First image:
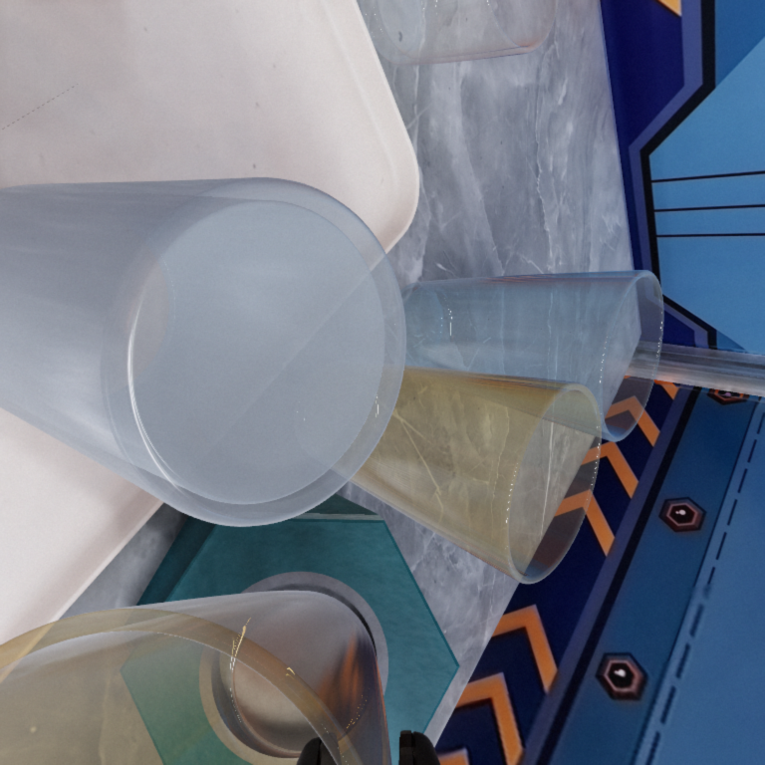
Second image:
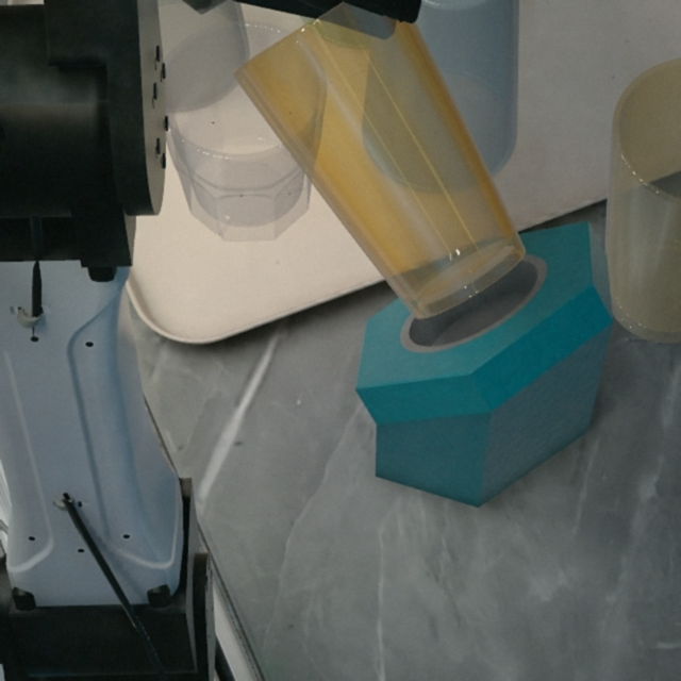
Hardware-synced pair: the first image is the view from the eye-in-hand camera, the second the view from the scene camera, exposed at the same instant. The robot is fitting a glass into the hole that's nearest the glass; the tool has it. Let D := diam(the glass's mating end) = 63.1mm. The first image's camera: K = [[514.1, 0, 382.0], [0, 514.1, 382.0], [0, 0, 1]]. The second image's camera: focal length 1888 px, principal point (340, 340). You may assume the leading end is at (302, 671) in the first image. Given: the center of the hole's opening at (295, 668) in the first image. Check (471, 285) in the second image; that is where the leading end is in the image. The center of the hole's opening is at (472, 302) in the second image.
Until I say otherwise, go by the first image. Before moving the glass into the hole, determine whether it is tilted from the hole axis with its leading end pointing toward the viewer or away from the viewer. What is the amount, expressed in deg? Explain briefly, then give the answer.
Leading end at (302, 671)
50 mm back along its center line: (267, 716)
If it were straight, that would be at (296, 741)
The difference has a component of 22.2 px toward the viewer
At about 3.66 px/mm, that's 22.2 / 3.66 = 6.1 mm
Its tail end leans asin(6.1 / 50) = 7° that way, so its leading end points away from the viewer
So: away, 7 degrees

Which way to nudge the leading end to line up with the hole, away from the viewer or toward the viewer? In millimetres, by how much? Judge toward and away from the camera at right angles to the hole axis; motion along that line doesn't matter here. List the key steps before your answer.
The first image: leading end at (302, 671), hole at (295, 668)
The second image: leading end at (471, 285), hole at (472, 302)
Let g be the gap along the axis, d the offset away from the first image's camera, and s the offset to the right in the first image
s ≈ 2.5 mm
In the first image it looks 0.9 mm out along the axis: 0.36 g + 0.93 d - 0.01 s = 0.9
In the second image it looks 7.5 mm out along the axis: 0.92 g - 0.27 d - 0.28 s = 7.5
Solving: g = 8.3 mm, d = -2.2 mm
So: away, 2.2 mm

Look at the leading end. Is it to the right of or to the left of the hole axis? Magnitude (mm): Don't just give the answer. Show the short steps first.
Leading end at (302, 671), hole at (295, 668)
Gap along the axis ≈ 8.2 mm
Pushed straight in, it lands at (302, 663)
Its miss has a component of 6.2 px to the right
Scale that way ≈ 2.47 px/mm
Offset = 6.2 / 2.47 = 2.5 mm
So: right, 2.5 mm

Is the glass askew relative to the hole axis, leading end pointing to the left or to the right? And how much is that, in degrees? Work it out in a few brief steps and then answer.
Leading end at (302, 671)
50 mm back along its center line: (267, 716)
If it were straight, that would be at (296, 741)
The difference has a component of 31.1 px to the left
At about 3.39 px/mm, that's 31.1 / 3.39 = 9.2 mm
Its tail end leans asin(9.2 / 50) = 11° that way, so its leading end points to the right
So: right, 11 degrees
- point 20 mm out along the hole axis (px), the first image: (293, 691)
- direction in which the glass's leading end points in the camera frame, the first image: [0.05, 0.27, 0.96]
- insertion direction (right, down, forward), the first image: [-0.12, 0.14, 0.98]
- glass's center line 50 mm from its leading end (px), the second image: (414, 193)
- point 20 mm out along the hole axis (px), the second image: (452, 267)
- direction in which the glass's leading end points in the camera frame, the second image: [0.53, 0.83, 0.16]
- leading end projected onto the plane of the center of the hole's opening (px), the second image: (479, 299)
